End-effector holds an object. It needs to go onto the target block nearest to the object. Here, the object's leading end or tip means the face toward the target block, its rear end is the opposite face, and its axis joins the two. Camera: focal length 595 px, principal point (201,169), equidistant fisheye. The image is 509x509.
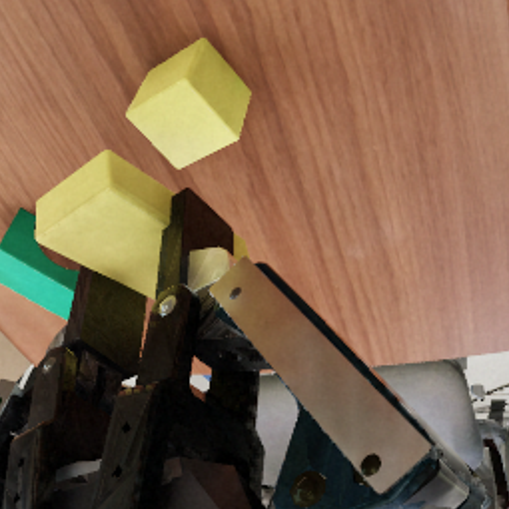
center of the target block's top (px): (180,128)
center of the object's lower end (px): (146,221)
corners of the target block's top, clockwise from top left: (122,115), (185,77), (240,141), (176,172)
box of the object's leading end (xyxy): [34, 145, 246, 277]
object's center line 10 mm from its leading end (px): (149,249)
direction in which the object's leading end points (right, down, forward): [-0.14, -0.74, 0.66]
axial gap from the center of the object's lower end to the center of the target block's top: 42.5 mm
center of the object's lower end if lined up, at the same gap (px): (145,215)
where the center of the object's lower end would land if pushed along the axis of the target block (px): (181,133)
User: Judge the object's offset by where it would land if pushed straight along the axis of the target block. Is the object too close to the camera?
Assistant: No.
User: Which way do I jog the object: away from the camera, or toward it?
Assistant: toward
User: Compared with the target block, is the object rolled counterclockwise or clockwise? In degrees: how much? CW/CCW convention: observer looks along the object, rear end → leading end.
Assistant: clockwise, 1 degree
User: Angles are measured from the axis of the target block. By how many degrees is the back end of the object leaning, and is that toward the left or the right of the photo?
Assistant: 21°, toward the right.
